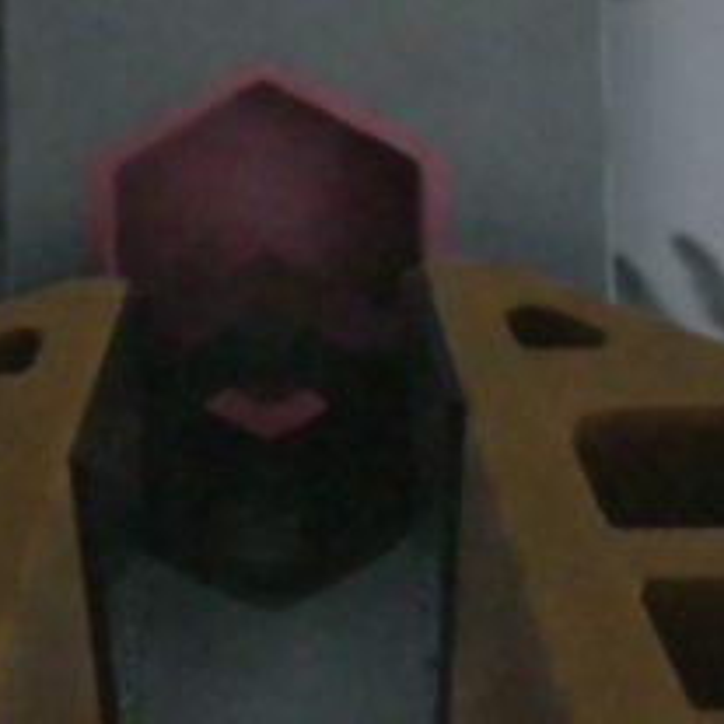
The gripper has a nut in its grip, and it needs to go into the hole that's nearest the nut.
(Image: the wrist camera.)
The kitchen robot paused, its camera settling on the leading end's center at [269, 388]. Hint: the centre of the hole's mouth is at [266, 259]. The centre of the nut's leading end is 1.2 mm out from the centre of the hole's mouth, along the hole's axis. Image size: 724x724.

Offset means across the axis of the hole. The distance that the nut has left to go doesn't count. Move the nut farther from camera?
No
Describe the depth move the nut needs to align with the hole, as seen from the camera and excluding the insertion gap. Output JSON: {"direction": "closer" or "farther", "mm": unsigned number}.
{"direction": "closer", "mm": 8.3}
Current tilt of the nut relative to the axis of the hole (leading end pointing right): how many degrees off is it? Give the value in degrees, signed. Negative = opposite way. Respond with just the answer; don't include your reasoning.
-1
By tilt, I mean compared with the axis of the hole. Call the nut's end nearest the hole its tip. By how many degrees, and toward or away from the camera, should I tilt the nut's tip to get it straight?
7 degrees, away from the camera.
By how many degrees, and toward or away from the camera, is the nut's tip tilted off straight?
7 degrees, toward the camera.
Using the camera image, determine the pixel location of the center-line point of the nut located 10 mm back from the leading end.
[268, 463]
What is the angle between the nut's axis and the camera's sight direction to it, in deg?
25°
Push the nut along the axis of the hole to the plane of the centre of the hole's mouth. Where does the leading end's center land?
[269, 382]
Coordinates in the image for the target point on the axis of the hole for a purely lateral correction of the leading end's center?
[265, 263]
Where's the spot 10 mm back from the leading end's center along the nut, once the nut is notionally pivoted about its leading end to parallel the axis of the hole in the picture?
[267, 443]
